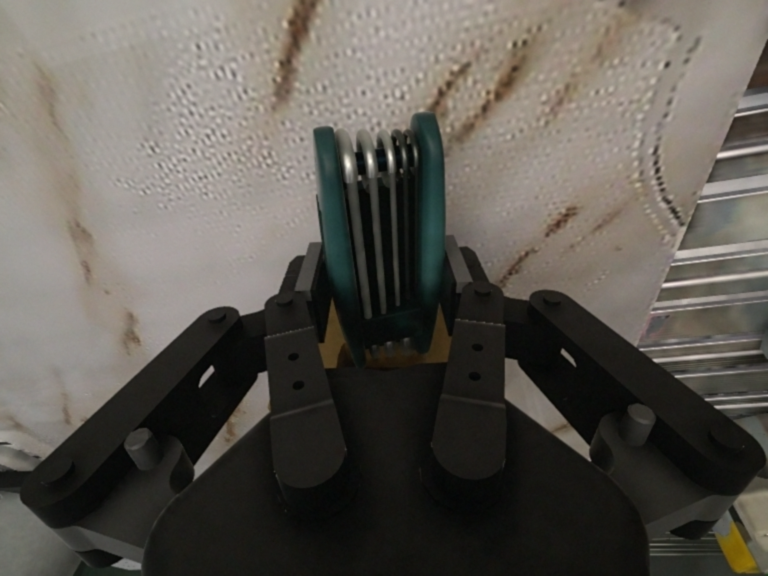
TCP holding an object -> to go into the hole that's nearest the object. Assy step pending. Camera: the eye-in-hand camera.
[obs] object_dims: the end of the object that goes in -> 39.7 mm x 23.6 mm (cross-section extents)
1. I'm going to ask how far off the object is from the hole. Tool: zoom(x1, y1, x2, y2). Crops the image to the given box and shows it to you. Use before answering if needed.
zoom(220, 80, 610, 470)
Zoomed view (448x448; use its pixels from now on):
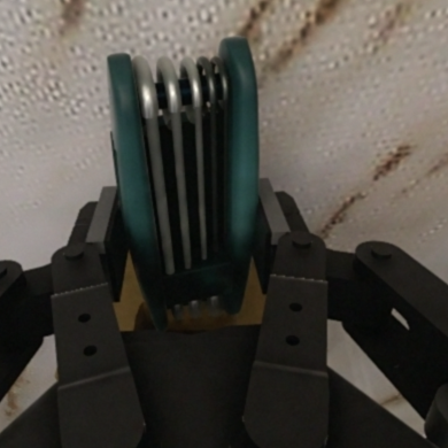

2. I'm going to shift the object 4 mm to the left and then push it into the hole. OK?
No. Roll the object 16° clockwise, as seen from its back end. Then make that move, and guide it straight in.

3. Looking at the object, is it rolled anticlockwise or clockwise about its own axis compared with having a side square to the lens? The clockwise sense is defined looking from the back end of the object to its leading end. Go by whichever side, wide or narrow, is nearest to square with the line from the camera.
Anticlockwise

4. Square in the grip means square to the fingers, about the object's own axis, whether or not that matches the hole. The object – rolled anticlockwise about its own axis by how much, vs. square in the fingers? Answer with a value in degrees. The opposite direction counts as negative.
+12
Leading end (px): (194, 311)
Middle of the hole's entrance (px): (185, 328)
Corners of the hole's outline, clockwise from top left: (137, 301), (236, 300), (239, 359), (129, 358)
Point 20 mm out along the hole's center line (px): (182, 301)
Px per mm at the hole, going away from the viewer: 2.0
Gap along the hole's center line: 12 mm
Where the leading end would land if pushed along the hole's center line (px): (195, 327)
